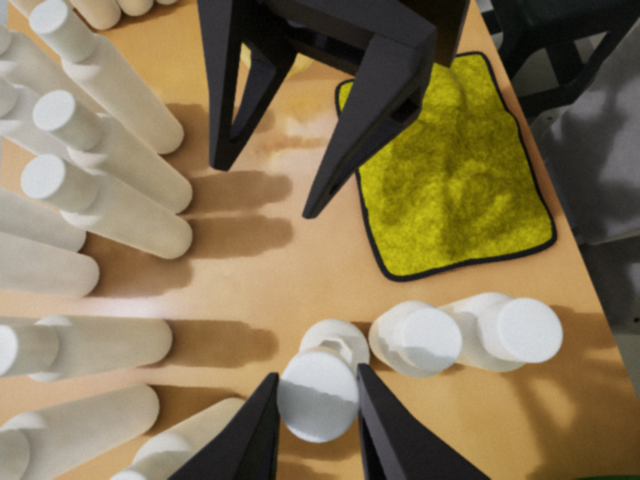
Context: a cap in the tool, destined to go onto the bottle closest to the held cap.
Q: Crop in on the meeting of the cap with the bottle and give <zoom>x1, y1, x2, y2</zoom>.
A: <zoom>230, 320, 380, 470</zoom>
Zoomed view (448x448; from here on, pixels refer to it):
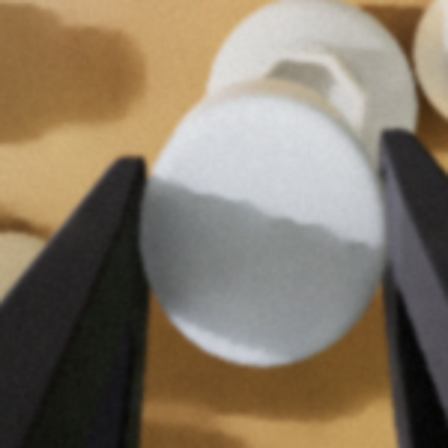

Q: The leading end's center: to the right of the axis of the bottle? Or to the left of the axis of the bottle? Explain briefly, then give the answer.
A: Leading end at (264, 188), bottle at (297, 118)
Gap along the axis ≈ 25.8 mm
Pushed straight on, it lands at (283, 159)
Its miss has a component of 14.7 px to the left
Scale that way ≈ 6.96 px/mm
Offset = 14.7 / 6.96 = 2.1 mm
Final answer: Left

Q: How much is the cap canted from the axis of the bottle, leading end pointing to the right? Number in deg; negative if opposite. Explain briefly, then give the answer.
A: Leading end at (264, 188)
20 mm back along its center line: (264, 222)
If it were straight, that would be at (244, 220)
The difference has a component of 20.1 px to the right
At about 10.0 px/mm, that's 20.1 / 10.0 = 2.0 mm
Its back end leans asin(2.0 / 20) = 6° that way, so its leading end points to the left
Final answer: -6

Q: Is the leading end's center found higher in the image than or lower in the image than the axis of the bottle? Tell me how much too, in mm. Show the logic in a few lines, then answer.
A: Leading end at (264, 188), bottle at (297, 118)
Gap along the axis ≈ 25.8 mm
Pushed straight on, it lands at (283, 159)
Its miss has a component of 40.7 px toward the bottom of the picture
Scale that way ≈ 7.4 px/mm
Offset = 40.7 / 7.4 = 5.5 mm
Final answer: Lower, 5.5 mm

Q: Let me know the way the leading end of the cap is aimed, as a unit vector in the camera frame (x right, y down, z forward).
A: [0.00, 0.24, 0.97]

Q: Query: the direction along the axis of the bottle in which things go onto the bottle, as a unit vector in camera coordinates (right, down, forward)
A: [0.10, 0.24, 0.97]

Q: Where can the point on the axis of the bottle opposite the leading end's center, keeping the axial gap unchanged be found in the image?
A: (282, 139)
